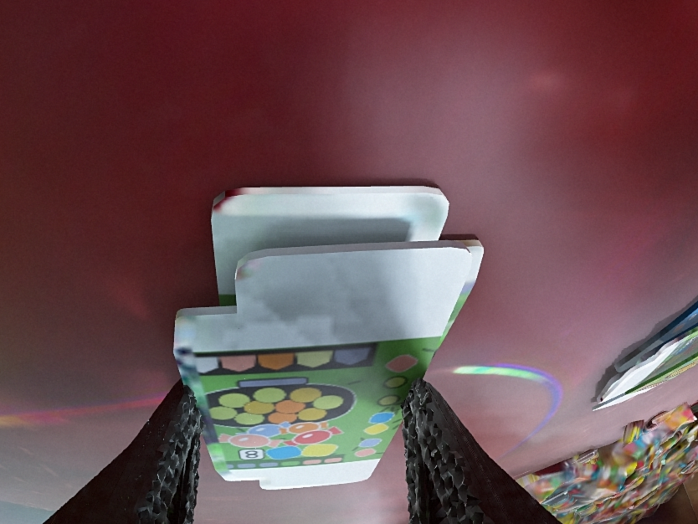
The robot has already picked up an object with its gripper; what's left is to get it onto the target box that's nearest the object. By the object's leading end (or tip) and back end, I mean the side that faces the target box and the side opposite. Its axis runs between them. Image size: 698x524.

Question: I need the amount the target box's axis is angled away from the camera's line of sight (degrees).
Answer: 63°
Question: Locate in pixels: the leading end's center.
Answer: (304, 417)
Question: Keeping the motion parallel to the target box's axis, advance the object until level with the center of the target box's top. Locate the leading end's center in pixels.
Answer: (300, 385)
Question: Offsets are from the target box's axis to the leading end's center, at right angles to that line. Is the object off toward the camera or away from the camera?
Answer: away from the camera
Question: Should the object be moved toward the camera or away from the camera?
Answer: toward the camera
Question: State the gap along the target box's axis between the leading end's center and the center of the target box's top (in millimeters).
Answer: 10.5 mm
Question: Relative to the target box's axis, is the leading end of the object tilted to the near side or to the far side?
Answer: Far side
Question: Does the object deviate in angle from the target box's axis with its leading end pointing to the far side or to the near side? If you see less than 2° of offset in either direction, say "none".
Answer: Far side
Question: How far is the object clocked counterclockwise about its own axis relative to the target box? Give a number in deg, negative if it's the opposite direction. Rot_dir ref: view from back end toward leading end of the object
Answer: 1
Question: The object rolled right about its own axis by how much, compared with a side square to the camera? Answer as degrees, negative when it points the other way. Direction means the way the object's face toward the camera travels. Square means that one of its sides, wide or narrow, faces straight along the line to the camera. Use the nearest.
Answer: 6
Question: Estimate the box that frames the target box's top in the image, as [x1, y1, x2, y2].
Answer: [211, 192, 483, 449]
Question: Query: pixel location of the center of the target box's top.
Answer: (334, 372)
